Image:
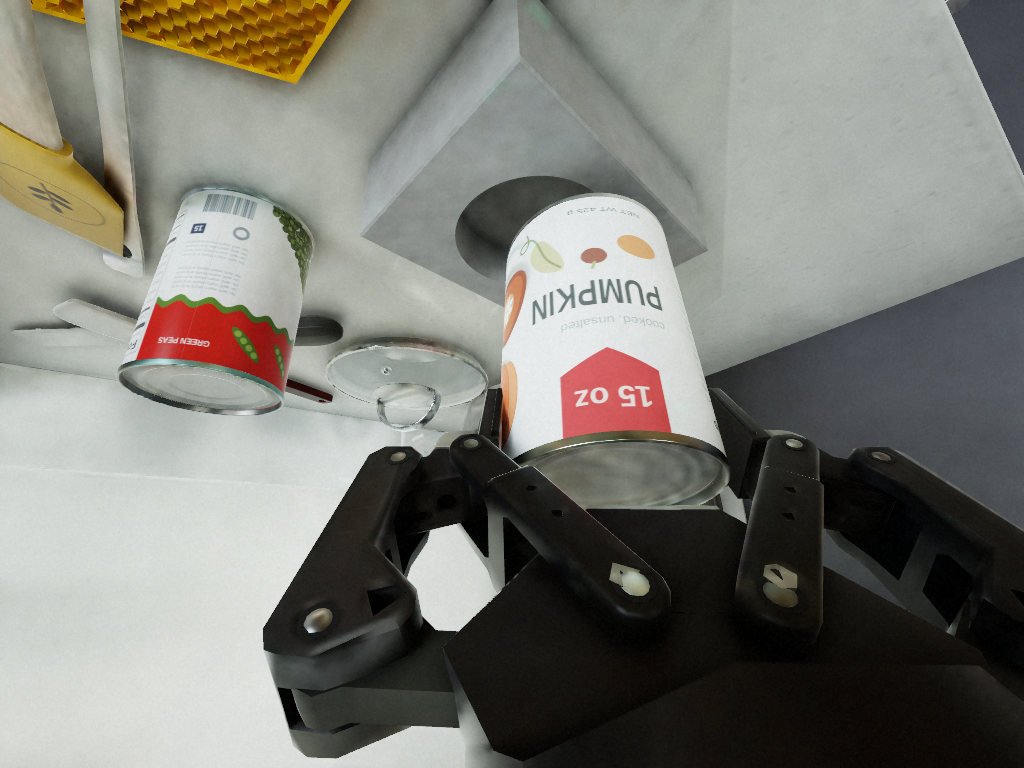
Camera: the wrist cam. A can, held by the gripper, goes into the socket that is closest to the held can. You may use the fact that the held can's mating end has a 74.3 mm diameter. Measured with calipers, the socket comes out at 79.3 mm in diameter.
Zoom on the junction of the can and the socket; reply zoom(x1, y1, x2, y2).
zoom(220, 70, 800, 650)
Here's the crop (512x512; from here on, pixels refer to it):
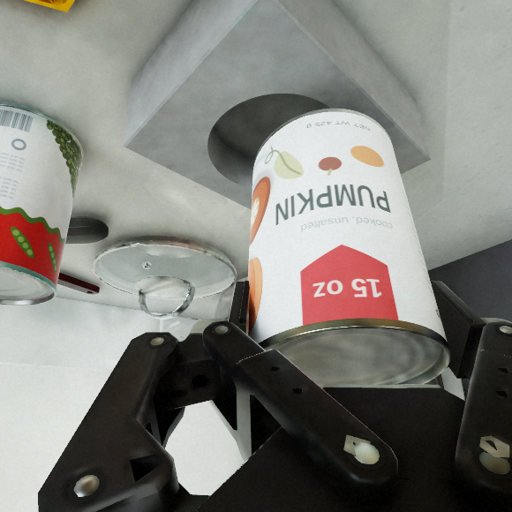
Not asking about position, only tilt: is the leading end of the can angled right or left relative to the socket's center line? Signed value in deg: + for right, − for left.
0.6
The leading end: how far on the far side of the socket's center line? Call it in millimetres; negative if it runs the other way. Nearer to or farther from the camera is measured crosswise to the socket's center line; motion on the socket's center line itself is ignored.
-5
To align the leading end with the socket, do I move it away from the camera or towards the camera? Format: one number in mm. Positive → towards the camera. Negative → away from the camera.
-5
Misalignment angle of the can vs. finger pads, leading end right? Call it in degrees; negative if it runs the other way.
0.7
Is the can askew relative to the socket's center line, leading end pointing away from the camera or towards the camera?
Away
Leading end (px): (321, 170)
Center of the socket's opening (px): (275, 149)
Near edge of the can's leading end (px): (320, 106)
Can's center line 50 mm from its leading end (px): (329, 242)
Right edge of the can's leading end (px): (393, 163)
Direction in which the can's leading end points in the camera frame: [0.02, -0.82, 0.57]
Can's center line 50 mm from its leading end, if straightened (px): (330, 254)
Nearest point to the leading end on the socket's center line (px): (277, 181)
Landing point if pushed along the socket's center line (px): (318, 138)
